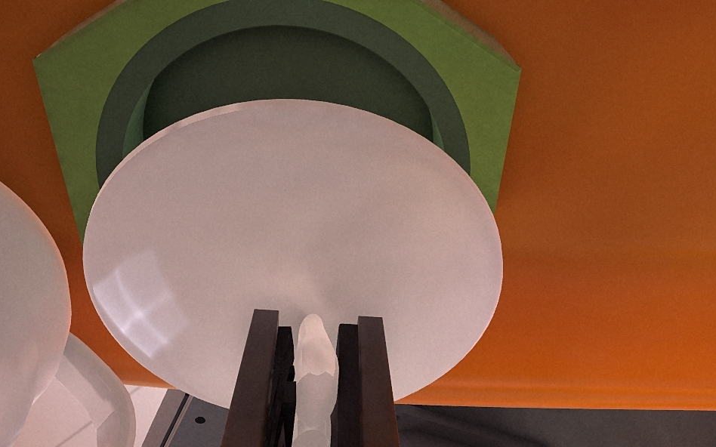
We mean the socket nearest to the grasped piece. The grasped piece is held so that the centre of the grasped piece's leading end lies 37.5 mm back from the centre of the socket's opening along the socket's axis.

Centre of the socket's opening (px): [288, 188]
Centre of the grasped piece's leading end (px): [298, 283]
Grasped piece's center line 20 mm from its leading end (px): [292, 367]
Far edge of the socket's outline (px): [281, 310]
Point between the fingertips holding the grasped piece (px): [314, 358]
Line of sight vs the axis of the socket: 29°
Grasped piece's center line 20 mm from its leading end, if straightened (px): [295, 360]
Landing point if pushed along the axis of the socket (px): [302, 186]

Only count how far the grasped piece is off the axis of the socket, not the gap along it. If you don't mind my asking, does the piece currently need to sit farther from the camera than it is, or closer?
farther

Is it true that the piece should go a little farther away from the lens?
Yes

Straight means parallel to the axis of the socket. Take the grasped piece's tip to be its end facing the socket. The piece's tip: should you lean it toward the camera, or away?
away

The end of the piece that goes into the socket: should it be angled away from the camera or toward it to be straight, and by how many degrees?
Away from the camera, 5°
